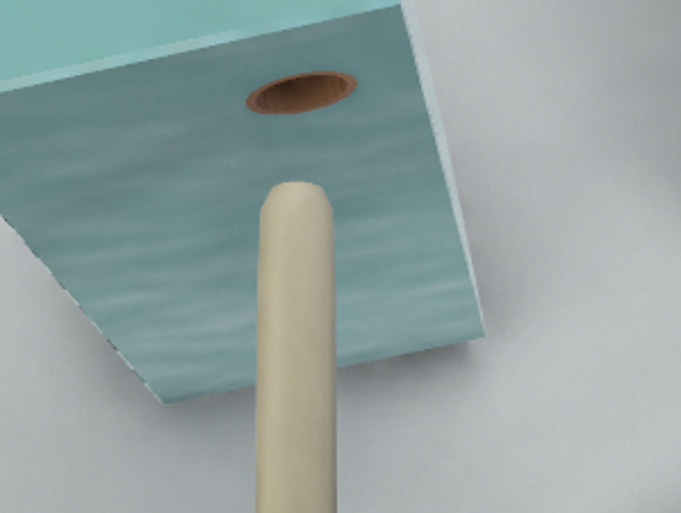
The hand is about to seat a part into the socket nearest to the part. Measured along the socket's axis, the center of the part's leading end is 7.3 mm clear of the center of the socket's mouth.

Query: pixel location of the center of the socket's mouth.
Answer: [301, 93]
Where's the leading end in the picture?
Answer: [296, 191]
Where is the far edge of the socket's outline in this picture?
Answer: [304, 108]
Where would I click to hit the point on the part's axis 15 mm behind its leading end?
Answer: [296, 425]
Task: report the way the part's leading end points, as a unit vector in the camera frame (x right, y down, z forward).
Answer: [0.00, -0.95, 0.32]
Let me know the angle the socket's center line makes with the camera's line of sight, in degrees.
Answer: 70°
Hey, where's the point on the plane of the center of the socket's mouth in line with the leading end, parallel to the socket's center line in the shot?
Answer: [275, 82]
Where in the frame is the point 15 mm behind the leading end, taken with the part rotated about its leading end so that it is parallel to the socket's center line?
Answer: [341, 426]
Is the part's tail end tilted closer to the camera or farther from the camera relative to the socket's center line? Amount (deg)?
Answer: closer, 5°
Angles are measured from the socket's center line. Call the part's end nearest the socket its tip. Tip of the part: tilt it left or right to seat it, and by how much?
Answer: Left by 10°
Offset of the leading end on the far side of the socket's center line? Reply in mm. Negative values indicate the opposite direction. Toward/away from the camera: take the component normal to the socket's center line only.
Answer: -2.9
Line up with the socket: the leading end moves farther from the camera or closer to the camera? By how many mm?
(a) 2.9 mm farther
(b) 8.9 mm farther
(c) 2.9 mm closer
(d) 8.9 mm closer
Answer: a
